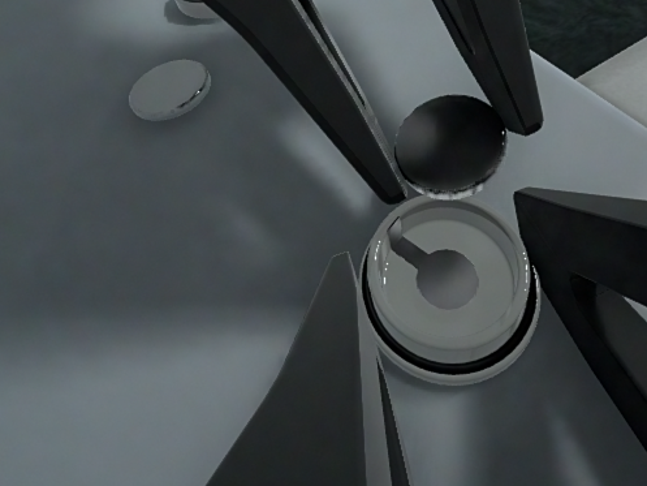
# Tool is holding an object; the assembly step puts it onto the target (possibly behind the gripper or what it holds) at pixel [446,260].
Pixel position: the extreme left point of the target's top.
[366, 258]
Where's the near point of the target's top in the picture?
[448, 350]
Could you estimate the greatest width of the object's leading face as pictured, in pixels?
112
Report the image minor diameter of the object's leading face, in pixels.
97
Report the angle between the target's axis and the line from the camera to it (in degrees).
25
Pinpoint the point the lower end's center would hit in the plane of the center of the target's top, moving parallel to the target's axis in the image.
[451, 161]
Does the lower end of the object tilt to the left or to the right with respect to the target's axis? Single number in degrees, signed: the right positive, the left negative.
12
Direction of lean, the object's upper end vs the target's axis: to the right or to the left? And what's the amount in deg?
12 deg left
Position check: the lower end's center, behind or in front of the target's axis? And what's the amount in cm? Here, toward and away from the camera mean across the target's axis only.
1.88 cm behind
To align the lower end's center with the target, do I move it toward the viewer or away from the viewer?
toward
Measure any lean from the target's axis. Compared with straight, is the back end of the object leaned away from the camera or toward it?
Toward the camera
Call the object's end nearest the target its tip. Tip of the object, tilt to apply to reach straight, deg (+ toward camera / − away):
8°
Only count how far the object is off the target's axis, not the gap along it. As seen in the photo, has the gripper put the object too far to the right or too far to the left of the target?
It has put it too far to the right.
